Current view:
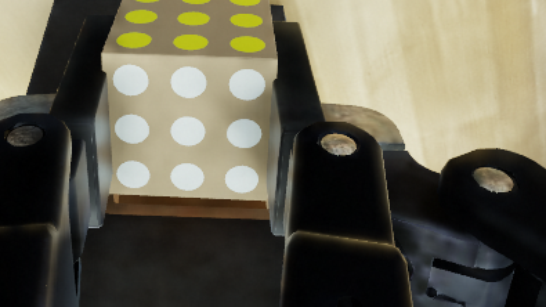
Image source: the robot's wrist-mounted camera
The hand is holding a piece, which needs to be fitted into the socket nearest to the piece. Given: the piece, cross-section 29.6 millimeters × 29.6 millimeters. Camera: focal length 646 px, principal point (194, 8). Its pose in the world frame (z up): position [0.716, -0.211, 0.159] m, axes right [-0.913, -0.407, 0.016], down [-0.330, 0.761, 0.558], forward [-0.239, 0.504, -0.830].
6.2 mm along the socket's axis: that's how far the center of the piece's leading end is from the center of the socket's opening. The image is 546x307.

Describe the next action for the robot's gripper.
Tilt the piece's back end 4° to the right and 10° nearer to the camera, pivoting on its leading end. Turn it 4° anticlockwise, as seen from its back end. Move the piece 8.5 mm further from the camera. Then push it straight in.

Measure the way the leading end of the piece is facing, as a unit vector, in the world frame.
[-0.38, 0.91, 0.18]

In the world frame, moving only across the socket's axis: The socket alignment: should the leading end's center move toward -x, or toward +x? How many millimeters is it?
2.0 mm -x

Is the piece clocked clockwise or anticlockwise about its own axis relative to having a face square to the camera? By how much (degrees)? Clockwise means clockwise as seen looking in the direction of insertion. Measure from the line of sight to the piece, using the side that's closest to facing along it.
2° clockwise

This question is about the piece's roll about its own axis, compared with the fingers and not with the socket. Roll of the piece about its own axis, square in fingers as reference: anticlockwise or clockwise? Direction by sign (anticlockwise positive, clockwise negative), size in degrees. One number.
-1

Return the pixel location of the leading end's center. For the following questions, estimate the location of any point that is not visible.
(191, 150)

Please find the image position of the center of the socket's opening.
(198, 142)

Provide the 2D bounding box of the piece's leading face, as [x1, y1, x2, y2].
[106, 108, 268, 202]

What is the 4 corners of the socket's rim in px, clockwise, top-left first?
(125, 87), (267, 93), (286, 209), (112, 203)

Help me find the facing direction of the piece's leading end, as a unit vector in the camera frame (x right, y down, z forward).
[-0.02, 0.92, 0.40]

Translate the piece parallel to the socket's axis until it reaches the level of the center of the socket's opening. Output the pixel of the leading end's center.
(189, 171)

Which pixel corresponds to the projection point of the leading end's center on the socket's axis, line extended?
(200, 122)

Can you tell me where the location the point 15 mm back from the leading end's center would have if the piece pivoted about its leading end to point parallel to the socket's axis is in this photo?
(196, 95)
